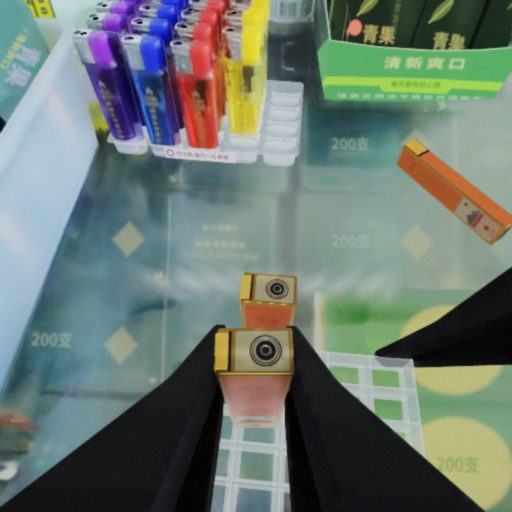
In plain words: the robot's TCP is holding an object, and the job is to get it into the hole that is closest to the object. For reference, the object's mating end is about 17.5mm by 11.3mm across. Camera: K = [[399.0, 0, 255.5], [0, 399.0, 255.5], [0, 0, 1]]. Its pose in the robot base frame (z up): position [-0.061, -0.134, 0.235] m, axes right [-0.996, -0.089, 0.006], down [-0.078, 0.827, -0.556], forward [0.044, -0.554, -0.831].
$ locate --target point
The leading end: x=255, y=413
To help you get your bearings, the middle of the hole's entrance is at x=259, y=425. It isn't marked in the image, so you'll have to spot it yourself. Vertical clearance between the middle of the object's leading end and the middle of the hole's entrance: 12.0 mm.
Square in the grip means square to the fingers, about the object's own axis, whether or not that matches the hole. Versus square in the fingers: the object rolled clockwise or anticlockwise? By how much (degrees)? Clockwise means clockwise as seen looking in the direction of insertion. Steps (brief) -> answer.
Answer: Across its leading end, its midline runs from x=234, y=413 to x=277, y=412
Square in the fingers, that would run from x=234, y=412 to x=277, y=413
So it's rolled about 2° anticlockwise
=> 2° anticlockwise
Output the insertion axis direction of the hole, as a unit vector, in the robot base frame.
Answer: [0.00, 0.00, -1.00]
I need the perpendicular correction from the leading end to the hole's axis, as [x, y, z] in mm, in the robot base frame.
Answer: [-1.9, 2.3, 0.0]
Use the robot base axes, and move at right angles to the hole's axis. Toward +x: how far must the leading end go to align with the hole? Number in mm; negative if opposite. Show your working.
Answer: Move to the right ≈ 1.7 mm, along [-1.00, -0.09, 0.00]
Move toward the bottom of the picture ≈ 2.4 mm, along [-0.09, 1.00, 0.00]
x: 1.7 × -1.0 + 2.4 × -0.09 = -1.9 mm
=> -1.9
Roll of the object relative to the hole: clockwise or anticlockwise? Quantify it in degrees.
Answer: 6° anticlockwise
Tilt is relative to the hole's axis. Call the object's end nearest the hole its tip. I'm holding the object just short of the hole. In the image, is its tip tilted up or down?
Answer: Up
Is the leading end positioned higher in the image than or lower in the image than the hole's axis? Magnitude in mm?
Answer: 2.4 mm higher
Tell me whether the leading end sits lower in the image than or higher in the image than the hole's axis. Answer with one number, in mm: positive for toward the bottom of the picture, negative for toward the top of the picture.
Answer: -2.4
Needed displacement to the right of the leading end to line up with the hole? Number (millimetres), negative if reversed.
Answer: 1.7
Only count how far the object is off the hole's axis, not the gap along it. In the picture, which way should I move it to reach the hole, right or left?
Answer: right
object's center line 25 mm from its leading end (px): x=255, y=400
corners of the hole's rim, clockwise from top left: x=239, y=407, x=282, y=411, x=280, y=444, x=236, y=440
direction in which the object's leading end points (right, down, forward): [0.00, 0.51, 0.86]
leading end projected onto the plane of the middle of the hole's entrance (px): x=255, y=419
